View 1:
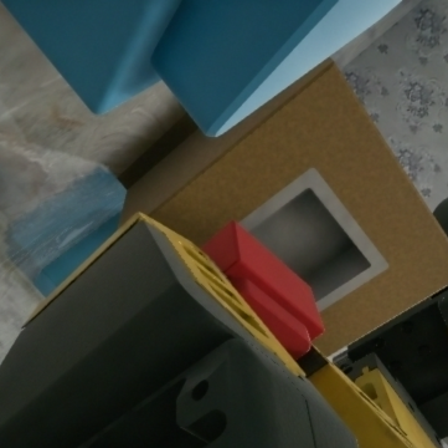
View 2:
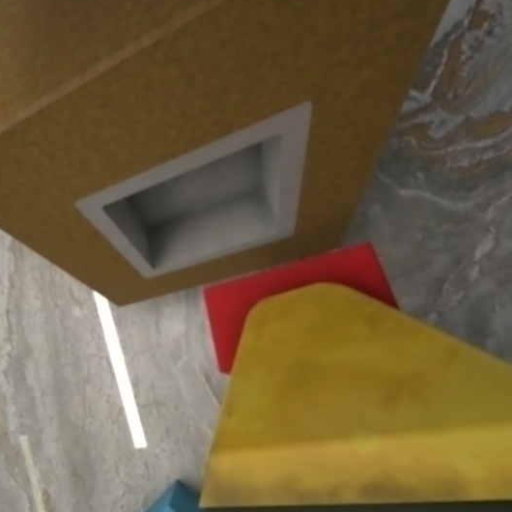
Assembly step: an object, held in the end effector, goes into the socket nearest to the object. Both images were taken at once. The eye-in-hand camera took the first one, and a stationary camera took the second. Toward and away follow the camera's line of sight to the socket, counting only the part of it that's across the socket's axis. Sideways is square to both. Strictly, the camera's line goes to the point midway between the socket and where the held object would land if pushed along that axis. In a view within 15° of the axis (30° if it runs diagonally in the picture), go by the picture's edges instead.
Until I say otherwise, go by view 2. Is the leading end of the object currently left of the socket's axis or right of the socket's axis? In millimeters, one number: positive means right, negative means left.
14
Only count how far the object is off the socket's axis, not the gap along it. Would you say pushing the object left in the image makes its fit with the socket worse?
No
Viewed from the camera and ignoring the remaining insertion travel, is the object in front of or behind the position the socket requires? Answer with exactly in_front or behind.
behind
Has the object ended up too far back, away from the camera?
Yes
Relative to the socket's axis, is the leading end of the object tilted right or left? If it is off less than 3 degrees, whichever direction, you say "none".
none
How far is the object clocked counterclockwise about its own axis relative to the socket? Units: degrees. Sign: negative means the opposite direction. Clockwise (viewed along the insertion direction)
5
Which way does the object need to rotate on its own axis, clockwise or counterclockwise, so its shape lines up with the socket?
clockwise
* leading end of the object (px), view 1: (232, 290)
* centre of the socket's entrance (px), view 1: (294, 261)
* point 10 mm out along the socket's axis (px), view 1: (299, 280)
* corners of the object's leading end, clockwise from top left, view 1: (151, 294), (232, 218), (311, 287), (232, 351)
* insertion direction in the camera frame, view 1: [-0.07, -0.60, 0.80]
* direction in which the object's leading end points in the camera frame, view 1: [-0.09, -0.59, 0.80]
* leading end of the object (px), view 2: (282, 290)
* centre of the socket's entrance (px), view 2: (199, 221)
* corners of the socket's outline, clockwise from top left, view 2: (100, 207), (282, 132), (277, 232), (153, 270)
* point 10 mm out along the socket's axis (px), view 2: (207, 257)
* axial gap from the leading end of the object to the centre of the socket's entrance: 17 mm
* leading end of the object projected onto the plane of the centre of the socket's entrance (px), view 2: (263, 231)
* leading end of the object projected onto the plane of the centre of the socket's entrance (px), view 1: (229, 257)
